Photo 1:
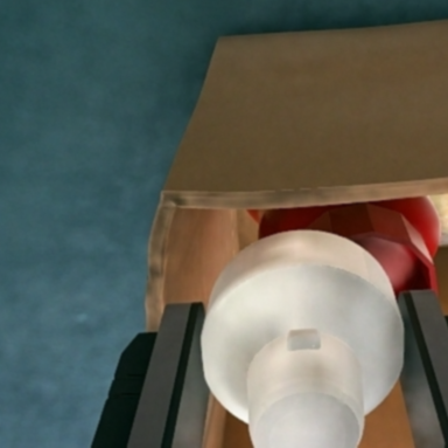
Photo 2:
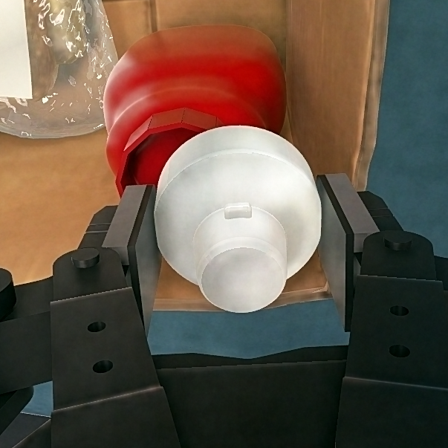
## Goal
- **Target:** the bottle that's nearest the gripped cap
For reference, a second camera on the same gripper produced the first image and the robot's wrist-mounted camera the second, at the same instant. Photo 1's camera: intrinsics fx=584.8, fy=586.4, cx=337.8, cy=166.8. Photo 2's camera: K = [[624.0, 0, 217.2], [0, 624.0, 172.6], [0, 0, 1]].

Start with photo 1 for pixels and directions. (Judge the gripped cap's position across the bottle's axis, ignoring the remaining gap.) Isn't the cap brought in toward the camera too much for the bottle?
Yes
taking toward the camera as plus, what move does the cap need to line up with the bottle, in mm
-3 mm
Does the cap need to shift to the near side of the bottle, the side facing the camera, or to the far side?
far
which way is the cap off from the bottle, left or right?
left
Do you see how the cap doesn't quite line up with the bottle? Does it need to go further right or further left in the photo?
It needs to go further right.
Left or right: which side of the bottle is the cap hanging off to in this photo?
left
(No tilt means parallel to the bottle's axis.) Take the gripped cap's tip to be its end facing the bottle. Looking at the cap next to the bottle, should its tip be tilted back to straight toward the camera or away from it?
Its tip should be tilted back toward the camera.
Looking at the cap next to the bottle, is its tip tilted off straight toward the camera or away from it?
Its tip is tilted off away from the camera.
